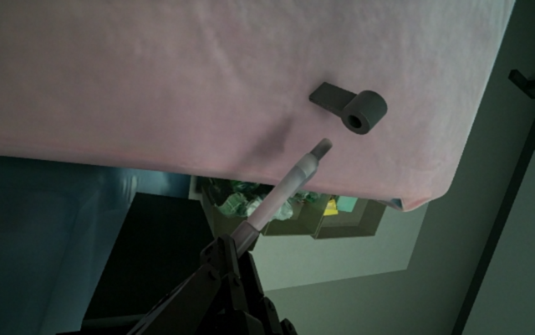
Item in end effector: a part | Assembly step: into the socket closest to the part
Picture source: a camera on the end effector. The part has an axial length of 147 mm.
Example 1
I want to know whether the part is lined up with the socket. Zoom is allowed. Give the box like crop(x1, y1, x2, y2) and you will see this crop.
crop(290, 70, 390, 170)
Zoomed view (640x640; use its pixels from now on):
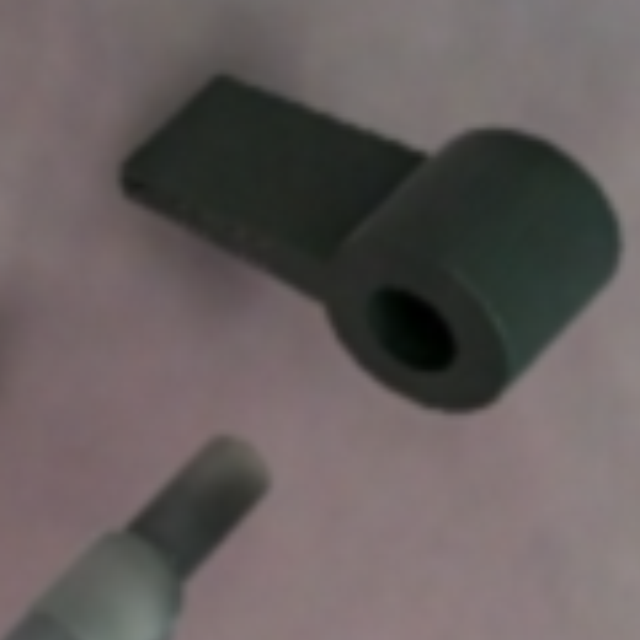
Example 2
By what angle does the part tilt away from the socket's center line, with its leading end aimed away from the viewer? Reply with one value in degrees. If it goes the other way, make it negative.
+4
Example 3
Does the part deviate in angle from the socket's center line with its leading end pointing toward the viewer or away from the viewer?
Away
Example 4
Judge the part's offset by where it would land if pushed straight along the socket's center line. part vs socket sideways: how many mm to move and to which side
3.9 mm, right
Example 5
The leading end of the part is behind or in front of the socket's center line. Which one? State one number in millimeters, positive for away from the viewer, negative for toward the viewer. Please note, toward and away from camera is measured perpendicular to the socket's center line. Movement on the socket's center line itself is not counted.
-3.5
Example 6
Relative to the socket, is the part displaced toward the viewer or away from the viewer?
Toward the viewer
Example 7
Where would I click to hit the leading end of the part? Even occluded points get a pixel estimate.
(242, 459)
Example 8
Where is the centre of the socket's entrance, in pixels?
(410, 330)
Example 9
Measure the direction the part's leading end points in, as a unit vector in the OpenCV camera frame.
[0.67, -0.70, 0.24]
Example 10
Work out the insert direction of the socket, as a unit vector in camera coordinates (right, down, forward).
[0.71, -0.68, 0.17]
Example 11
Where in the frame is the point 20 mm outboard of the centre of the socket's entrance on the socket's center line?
(316, 426)
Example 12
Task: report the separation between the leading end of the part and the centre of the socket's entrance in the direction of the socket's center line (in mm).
32.6 mm
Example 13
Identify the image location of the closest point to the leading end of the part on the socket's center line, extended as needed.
(255, 488)
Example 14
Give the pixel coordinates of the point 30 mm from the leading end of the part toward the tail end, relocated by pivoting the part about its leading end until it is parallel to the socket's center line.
(88, 615)
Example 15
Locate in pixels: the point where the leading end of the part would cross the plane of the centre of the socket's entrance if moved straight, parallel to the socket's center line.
(399, 300)
